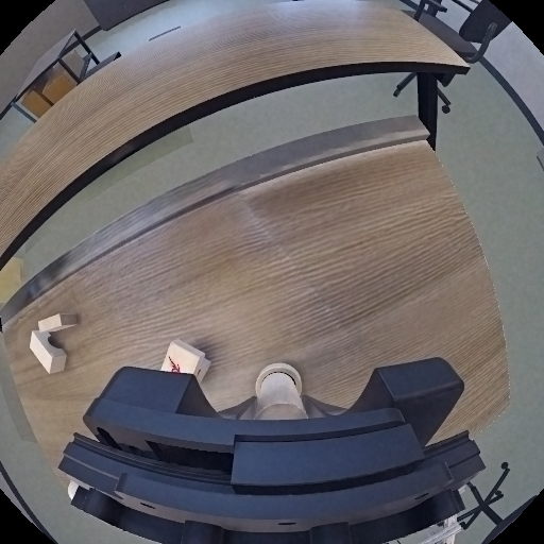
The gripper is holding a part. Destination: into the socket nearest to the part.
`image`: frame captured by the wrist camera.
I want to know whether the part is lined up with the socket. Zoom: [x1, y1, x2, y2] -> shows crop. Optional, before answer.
[180, 340, 320, 480]
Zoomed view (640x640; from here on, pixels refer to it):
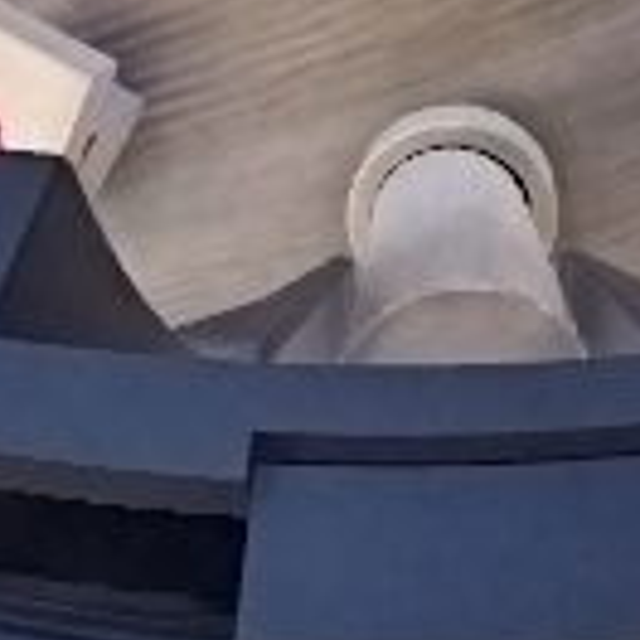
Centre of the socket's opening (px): (451, 221)
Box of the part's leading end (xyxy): [372, 148, 526, 292]
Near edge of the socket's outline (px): (459, 143)
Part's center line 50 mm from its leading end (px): (455, 298)
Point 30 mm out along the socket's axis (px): (445, 280)
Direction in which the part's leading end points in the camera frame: [0.01, 0.24, 0.97]

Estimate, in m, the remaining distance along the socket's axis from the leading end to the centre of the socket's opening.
Unclear at this size: about 0.000 to 0.020 m. A closer look would settle it.
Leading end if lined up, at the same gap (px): (450, 229)
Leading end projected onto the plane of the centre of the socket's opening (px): (450, 213)

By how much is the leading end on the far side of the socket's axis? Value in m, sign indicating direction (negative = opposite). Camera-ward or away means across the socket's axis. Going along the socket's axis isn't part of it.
-0.002

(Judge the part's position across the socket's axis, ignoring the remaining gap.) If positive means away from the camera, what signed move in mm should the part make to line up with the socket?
+2 mm

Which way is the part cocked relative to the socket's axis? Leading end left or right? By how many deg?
Left, 2°

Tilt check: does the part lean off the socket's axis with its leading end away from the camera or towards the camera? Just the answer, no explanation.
Away
